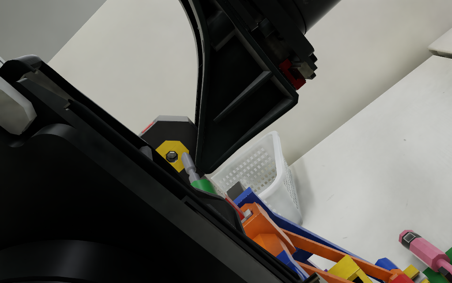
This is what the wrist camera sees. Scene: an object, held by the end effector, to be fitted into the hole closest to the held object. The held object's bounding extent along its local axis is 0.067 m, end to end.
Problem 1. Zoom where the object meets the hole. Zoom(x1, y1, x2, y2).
zoom(140, 80, 240, 180)
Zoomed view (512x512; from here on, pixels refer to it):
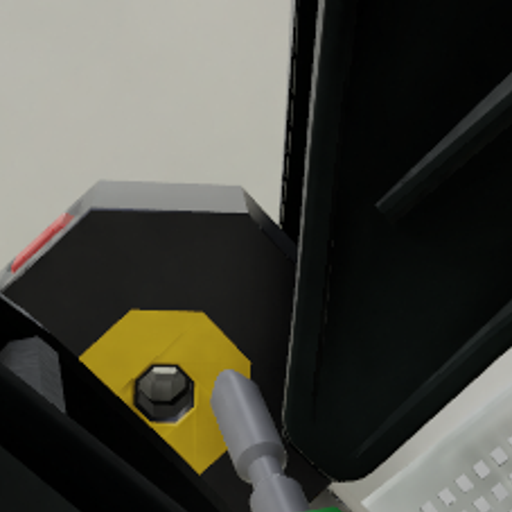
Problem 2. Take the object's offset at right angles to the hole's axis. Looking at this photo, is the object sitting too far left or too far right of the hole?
It's sitting too far right.
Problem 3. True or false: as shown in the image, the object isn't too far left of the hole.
True
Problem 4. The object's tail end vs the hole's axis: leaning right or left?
Right
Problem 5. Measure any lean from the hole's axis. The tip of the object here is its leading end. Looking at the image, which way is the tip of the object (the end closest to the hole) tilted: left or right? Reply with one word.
left
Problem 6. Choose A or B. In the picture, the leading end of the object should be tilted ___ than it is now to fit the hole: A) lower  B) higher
A
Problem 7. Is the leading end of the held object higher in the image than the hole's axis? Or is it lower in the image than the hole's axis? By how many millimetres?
Higher, 6.4 mm
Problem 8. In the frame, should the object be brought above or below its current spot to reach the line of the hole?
Below
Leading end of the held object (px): [226, 378]
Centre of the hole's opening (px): [164, 394]
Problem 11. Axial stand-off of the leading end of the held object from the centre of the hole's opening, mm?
Unclear when looking along the axis: roughly 10 to 36 mm. A look from the side would help.
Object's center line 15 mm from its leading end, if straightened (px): [231, 408]
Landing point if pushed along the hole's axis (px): [221, 343]
